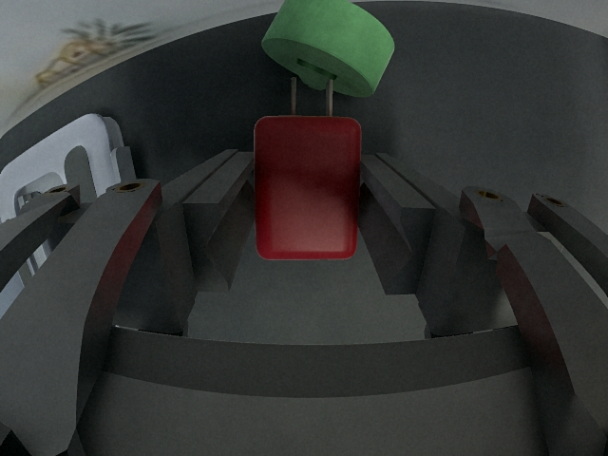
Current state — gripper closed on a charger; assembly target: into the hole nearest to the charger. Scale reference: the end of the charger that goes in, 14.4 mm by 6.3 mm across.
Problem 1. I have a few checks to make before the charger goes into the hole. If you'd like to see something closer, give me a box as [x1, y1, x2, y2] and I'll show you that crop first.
[190, 0, 410, 220]
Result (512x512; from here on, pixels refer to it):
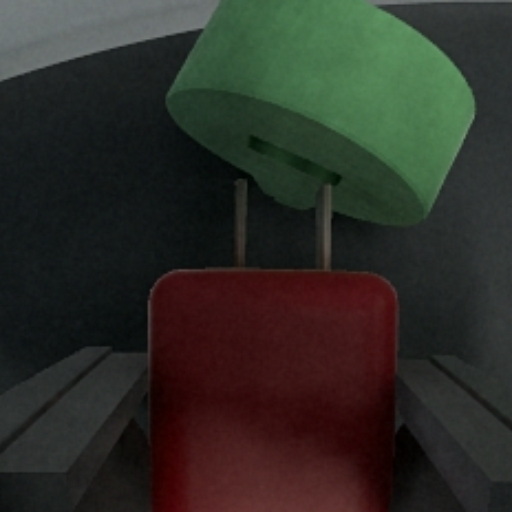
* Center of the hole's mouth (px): (294, 161)
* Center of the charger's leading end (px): (282, 183)
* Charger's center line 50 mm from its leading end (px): (279, 505)
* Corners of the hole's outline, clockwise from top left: (248, 133), (343, 176), (336, 187), (247, 147)
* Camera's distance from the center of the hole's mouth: 11.1 cm
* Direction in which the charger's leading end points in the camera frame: [0.01, -0.97, -0.26]
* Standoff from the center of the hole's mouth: 5 mm
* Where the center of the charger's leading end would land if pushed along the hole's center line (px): (295, 157)

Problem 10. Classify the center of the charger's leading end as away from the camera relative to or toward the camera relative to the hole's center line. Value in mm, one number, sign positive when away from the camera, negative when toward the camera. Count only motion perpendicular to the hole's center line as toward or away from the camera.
-2

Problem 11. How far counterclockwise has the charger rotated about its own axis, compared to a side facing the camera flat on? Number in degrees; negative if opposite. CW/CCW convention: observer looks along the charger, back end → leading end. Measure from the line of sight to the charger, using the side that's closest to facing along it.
-5

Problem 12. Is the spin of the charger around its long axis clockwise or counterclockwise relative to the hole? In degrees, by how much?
Clockwise, 1°
